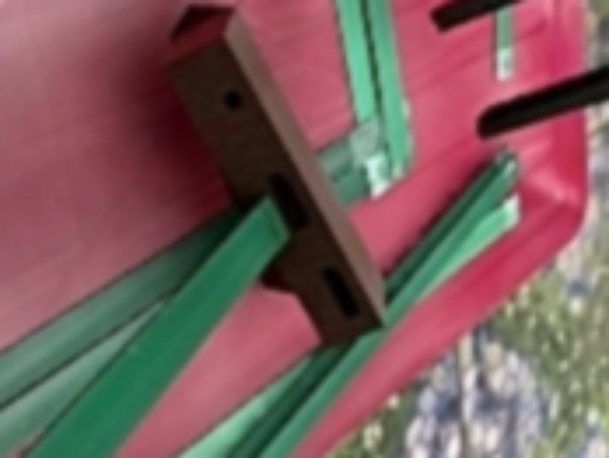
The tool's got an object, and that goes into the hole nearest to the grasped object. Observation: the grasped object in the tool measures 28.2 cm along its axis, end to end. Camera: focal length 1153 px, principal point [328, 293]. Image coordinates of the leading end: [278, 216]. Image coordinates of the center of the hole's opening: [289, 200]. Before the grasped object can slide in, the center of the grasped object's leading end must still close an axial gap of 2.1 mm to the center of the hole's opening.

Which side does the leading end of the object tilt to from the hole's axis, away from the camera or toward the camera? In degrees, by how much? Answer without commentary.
1 degree away

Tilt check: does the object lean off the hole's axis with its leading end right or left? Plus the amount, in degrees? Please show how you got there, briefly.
Leading end at [278, 216]
50 mm back along its center line: [225, 277]
If it were straight, that would be at [267, 288]
The difference has a component of 42.9 px left
At about 3.56 px/mm, that's 42.9 / 3.56 = 12.1 mm
Its tail end leans asin(12.1 / 50) = 14° that way, so its leading end points right
Answer: 14 degrees right

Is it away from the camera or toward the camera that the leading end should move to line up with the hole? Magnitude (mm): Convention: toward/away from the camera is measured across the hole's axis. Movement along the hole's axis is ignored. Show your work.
Leading end at [278, 216], hole at [289, 200]
Gap along the axis ≈ 2.1 mm
Pushed straight in, it lands at [278, 213]
Its miss has a component of 14.9 px away from the camera
Scale that way ≈ 2.86 px/mm
Offset = 14.9 / 2.86 = 5.2 mm
Answer: 5.2 mm toward

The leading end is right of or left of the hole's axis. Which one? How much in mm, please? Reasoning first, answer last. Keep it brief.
Leading end at [278, 216], hole at [289, 200]
Gap along the axis ≈ 2.1 mm
Pushed straight in, it lands at [278, 213]
Its miss has a component of 9.1 px left
Scale that way ≈ 3.12 px/mm
Offset = 9.1 / 3.12 = 2.9 mm
Answer: 2.9 mm left

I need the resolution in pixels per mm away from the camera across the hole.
2.9

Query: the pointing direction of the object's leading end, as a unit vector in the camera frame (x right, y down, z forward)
[0.26, -0.40, 0.88]
